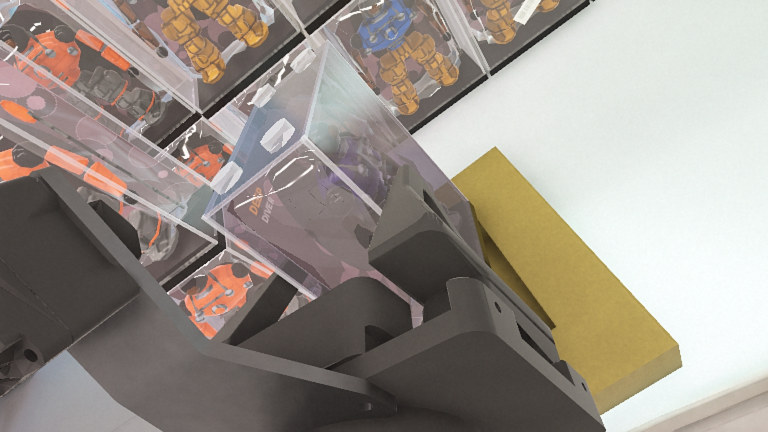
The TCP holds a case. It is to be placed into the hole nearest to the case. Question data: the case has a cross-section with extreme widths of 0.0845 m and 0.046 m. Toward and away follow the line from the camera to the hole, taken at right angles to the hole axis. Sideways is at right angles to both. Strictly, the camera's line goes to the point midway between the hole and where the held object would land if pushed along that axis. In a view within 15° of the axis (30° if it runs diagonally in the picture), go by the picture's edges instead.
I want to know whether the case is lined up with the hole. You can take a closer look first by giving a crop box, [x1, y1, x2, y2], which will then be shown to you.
[200, 2, 630, 432]
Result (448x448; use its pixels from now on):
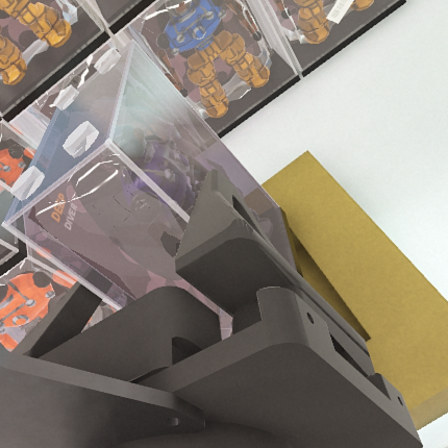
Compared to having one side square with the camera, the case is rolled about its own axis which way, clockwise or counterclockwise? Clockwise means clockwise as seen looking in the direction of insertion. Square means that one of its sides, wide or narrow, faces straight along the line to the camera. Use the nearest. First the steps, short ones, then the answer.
Across its leading end, its midline runs from [219, 312] to [301, 269]
Square to the camera, that would run from [225, 327] to [292, 256]
So it's rolled about 27° clockwise
Final answer: clockwise
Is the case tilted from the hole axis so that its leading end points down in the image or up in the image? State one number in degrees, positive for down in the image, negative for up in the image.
1
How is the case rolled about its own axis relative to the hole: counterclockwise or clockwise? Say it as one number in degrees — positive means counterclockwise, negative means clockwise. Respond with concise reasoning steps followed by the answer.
Across its leading end, its midline runs from [219, 312] to [301, 269]
Matched to the hole, that would run from [221, 320] to [297, 262]
So it's rolled about 13° clockwise
Final answer: -13
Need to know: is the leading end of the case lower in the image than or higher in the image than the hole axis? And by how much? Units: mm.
5.8 mm lower
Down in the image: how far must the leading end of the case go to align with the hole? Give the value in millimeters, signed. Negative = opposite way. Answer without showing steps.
-5.8
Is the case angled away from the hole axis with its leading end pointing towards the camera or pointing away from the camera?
towards
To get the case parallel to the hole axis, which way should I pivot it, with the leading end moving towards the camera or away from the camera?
away
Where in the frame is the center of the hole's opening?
[278, 294]
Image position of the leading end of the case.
[258, 291]
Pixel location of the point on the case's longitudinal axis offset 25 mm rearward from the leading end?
[227, 261]
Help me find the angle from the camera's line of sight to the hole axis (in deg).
31
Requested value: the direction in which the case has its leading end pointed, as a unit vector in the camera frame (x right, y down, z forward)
[0.63, 0.60, 0.49]
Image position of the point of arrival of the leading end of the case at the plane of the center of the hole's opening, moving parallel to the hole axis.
[270, 302]
